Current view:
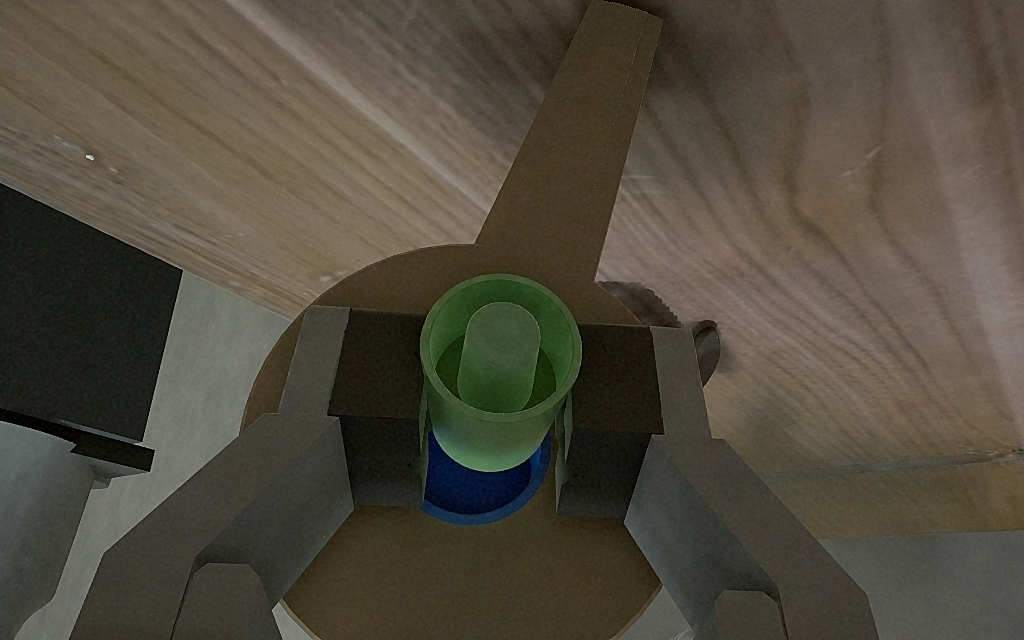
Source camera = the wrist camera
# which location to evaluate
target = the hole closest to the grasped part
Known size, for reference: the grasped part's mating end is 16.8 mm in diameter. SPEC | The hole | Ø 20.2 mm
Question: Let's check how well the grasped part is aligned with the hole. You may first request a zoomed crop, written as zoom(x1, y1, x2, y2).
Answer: zoom(350, 290, 620, 560)
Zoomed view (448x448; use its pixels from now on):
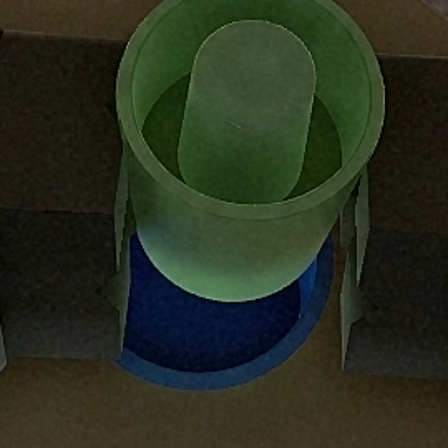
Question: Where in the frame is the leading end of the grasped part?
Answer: (231, 206)
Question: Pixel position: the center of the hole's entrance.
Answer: (200, 254)
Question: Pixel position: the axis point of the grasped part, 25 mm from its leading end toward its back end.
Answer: (253, 83)
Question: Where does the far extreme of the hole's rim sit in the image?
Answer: (212, 144)
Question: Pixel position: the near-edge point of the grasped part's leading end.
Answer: (221, 302)
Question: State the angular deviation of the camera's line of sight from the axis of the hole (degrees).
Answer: 15°
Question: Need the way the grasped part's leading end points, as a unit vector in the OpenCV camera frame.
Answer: [-0.08, 0.42, 0.91]
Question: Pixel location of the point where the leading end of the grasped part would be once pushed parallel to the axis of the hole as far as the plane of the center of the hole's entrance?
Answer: (227, 237)
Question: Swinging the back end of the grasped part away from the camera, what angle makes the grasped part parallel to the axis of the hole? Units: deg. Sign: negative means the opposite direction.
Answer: -1
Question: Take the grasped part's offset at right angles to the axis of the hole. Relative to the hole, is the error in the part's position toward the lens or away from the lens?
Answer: Away from the lens
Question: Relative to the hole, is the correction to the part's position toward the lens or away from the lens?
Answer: Toward the lens
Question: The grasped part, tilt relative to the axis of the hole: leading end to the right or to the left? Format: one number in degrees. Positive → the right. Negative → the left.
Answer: -1
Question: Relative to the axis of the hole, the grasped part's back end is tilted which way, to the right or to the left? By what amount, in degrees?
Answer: right, 1°
